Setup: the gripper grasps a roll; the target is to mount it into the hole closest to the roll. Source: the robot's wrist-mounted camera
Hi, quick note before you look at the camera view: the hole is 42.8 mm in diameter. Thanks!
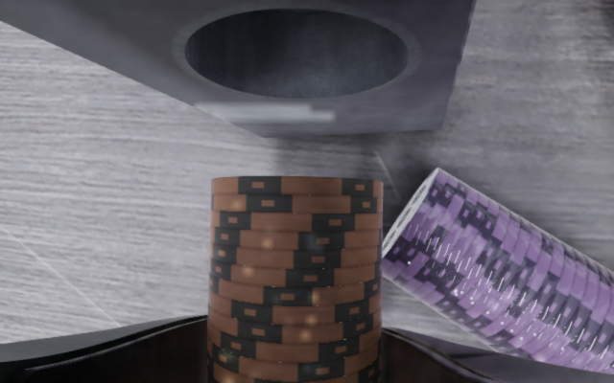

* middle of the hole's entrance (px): (297, 66)
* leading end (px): (297, 181)
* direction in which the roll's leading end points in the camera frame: [0.02, -1.00, 0.03]
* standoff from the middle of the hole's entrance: 22 mm
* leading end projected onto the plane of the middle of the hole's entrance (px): (298, 88)

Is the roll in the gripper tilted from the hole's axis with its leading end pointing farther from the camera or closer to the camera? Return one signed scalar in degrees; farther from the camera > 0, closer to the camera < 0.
-1

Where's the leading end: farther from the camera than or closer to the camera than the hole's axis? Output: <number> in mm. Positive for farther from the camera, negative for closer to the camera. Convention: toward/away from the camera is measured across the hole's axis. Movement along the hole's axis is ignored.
14

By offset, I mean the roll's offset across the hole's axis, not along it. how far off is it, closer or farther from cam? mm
farther, 14 mm
